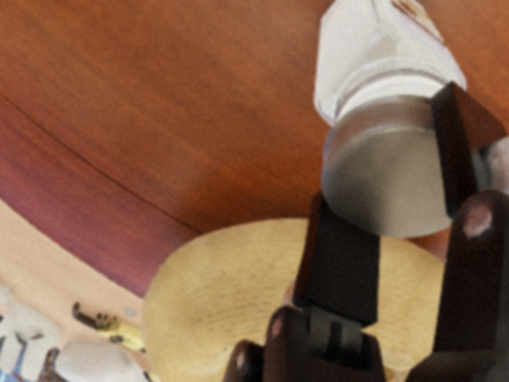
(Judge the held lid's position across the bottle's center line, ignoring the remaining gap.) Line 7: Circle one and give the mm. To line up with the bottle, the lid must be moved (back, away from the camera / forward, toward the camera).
Forward, toward the camera, 1.6 mm
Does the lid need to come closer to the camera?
Yes.
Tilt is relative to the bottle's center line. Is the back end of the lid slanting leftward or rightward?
It slants leftward.
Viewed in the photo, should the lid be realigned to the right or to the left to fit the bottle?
Right
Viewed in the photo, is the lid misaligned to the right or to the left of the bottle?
Left
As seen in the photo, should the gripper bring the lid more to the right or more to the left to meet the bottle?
It should bring it more to the right.
